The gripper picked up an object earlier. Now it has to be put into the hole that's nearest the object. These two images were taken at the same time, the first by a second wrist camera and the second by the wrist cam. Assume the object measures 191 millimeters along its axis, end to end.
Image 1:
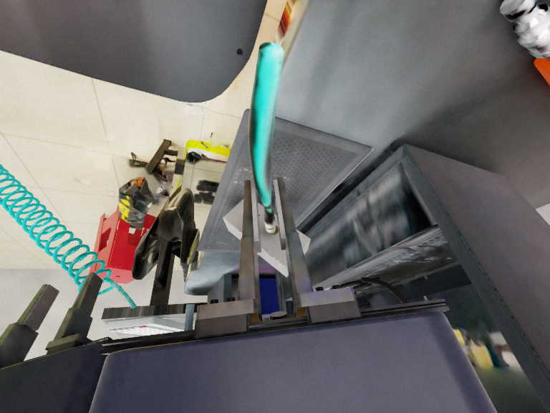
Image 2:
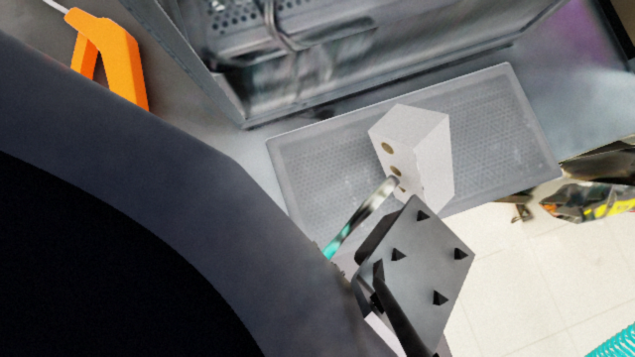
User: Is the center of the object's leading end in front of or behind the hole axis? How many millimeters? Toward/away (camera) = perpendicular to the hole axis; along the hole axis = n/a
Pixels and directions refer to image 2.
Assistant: in front, 3.3 mm
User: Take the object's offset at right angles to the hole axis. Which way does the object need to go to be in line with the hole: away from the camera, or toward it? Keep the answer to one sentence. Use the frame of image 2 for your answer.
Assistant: It needs to go away from the camera.
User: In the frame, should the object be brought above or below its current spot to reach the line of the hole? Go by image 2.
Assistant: Above
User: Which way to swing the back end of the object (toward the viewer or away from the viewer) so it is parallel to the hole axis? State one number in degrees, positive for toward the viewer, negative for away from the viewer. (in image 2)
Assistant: -8
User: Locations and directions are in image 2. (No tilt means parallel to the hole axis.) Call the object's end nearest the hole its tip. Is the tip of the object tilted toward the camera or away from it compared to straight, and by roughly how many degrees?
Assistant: Away from the camera, 8°
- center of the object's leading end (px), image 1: (270, 230)
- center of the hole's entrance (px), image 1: (273, 229)
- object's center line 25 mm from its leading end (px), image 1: (270, 222)
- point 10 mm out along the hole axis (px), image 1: (273, 225)
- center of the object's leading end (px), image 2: (394, 179)
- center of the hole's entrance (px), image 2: (395, 171)
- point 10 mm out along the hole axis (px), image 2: (387, 178)
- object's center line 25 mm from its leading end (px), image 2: (375, 199)
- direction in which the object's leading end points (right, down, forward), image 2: [0.72, -0.64, 0.24]
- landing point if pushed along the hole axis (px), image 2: (400, 173)
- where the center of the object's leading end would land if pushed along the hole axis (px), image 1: (270, 233)
